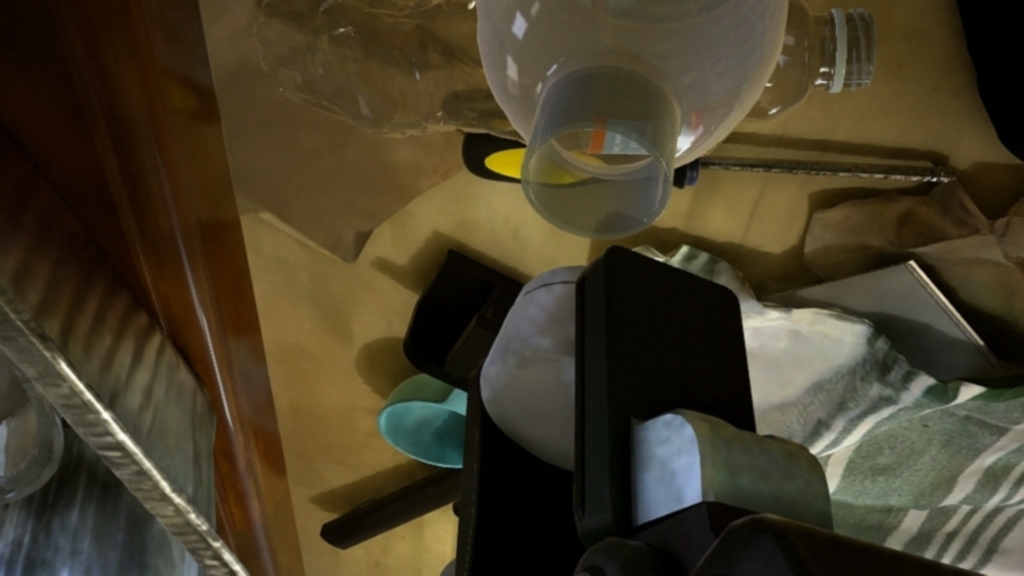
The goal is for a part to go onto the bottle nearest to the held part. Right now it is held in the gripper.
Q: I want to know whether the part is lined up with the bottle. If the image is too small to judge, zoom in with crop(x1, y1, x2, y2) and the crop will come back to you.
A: crop(460, 30, 920, 490)
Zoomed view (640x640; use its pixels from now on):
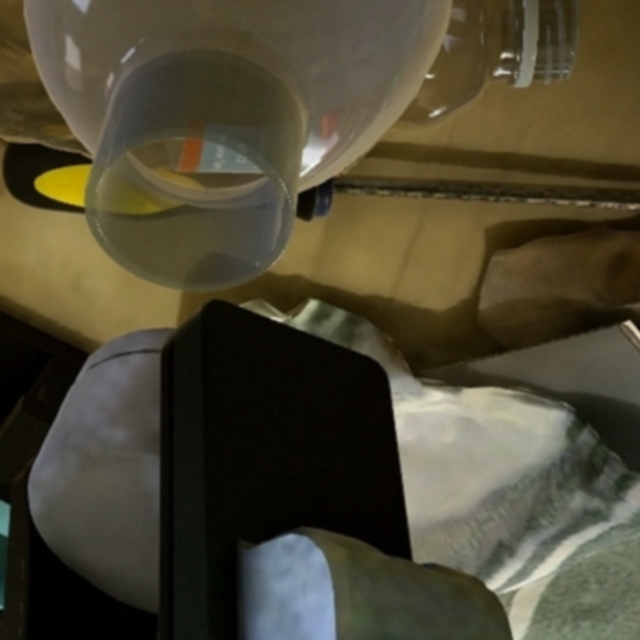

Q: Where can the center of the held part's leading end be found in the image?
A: (195, 424)

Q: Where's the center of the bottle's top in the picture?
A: (186, 215)

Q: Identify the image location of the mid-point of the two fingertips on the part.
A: (191, 421)

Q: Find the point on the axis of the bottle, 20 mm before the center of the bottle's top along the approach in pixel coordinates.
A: (162, 334)

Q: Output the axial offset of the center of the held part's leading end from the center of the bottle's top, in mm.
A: 33 mm

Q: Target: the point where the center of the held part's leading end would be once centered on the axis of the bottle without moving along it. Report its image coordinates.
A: (143, 426)

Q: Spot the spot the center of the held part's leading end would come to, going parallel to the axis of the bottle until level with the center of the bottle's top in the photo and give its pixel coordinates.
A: (232, 211)

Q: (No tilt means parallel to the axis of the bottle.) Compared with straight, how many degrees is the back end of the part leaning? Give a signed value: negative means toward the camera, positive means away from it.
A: -3°

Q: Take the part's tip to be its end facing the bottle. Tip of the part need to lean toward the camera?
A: Yes

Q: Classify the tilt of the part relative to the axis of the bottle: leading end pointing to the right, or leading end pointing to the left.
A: right

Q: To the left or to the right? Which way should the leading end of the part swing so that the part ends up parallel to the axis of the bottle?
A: left

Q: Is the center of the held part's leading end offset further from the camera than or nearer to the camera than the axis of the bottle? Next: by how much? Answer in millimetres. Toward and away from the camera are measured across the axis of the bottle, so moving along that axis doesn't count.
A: nearer, 2 mm

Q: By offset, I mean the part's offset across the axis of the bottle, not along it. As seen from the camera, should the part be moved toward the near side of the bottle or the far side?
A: far

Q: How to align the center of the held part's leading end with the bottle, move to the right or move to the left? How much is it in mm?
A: left, 5 mm
